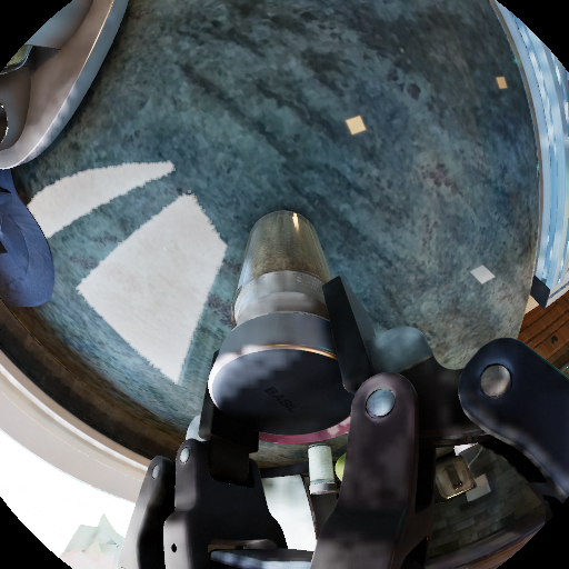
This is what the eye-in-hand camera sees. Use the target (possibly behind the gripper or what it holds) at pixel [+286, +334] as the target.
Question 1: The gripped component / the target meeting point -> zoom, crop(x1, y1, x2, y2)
crop(170, 170, 400, 400)
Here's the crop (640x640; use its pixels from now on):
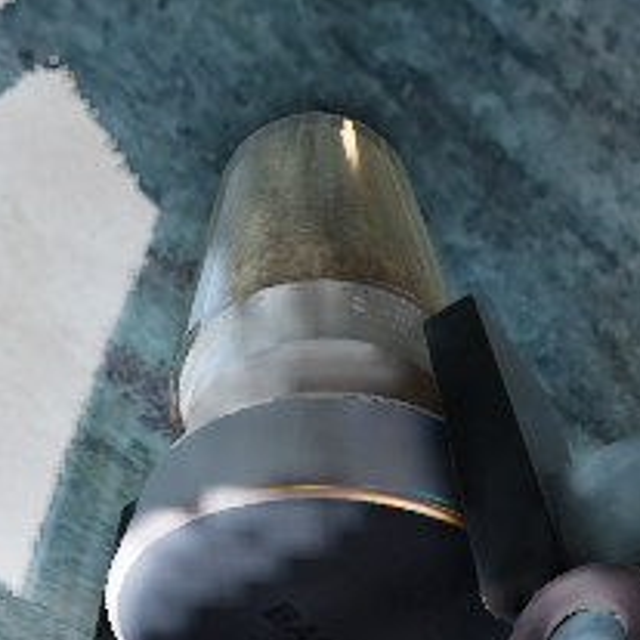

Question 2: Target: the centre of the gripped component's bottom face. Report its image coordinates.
(330, 547)

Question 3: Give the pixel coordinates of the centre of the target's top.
(324, 458)

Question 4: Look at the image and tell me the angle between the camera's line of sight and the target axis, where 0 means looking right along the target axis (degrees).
45.8 degrees

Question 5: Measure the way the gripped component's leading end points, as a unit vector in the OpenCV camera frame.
[0.03, -0.47, 0.88]

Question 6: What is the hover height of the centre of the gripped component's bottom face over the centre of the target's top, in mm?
14.3 mm

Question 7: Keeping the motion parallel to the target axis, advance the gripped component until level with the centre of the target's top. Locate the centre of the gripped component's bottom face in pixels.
(327, 459)

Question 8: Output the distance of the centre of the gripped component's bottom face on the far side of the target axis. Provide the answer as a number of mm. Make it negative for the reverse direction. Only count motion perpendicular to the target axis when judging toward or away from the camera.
0.3

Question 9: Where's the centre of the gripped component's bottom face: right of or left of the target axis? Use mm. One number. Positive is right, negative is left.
0.4

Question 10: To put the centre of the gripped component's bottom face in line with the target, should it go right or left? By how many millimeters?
left, 0.4 mm

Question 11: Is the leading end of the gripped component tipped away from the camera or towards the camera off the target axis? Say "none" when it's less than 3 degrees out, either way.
away

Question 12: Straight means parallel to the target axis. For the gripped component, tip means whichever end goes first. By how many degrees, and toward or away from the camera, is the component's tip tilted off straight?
6.1 degrees, away from the camera.
